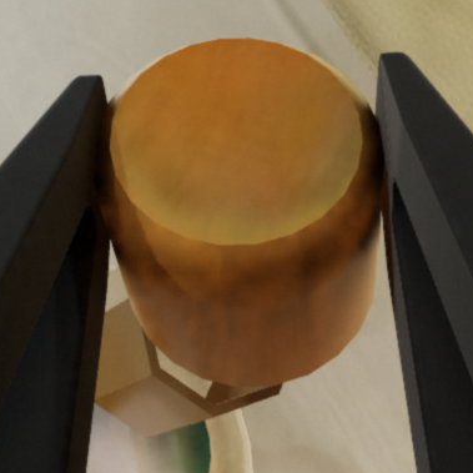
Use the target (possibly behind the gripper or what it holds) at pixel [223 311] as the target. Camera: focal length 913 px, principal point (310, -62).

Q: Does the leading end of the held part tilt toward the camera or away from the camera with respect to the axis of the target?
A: away
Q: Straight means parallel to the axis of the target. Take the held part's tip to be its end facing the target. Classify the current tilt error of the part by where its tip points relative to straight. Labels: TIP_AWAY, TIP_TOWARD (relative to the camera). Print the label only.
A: TIP_AWAY
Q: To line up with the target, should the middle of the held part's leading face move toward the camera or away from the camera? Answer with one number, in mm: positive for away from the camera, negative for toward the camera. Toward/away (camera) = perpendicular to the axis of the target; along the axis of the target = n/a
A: +3.5
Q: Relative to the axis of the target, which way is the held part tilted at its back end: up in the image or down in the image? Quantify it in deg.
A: 25° up
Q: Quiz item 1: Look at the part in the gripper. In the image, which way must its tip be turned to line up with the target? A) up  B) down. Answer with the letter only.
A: A
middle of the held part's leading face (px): (252, 259)
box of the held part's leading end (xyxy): [125, 154, 377, 387]
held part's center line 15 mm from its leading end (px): (251, 197)
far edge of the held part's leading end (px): (348, 192)
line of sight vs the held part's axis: 29°
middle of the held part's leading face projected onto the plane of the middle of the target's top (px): (192, 292)
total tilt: 31°
